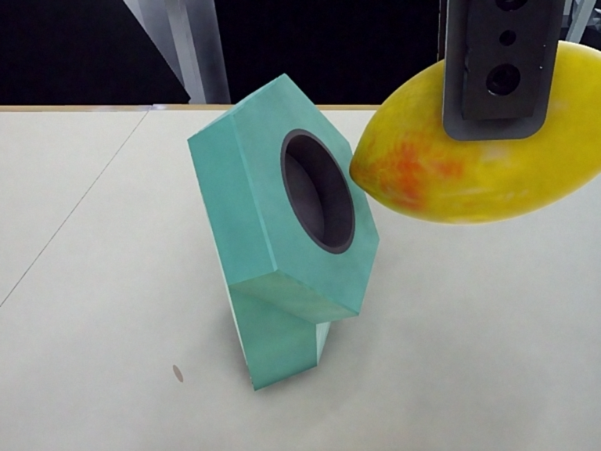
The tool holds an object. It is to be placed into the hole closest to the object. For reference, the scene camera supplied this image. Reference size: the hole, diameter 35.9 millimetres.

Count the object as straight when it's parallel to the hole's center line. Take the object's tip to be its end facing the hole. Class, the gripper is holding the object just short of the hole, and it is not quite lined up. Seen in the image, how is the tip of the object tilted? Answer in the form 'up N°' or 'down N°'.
up 7°
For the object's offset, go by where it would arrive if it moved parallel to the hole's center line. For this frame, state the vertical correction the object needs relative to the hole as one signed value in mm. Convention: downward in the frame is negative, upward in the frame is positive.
-1.4 mm
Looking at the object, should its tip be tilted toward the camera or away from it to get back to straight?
away
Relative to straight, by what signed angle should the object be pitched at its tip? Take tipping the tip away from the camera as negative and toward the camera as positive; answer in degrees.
-11°
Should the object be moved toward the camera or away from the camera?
toward the camera
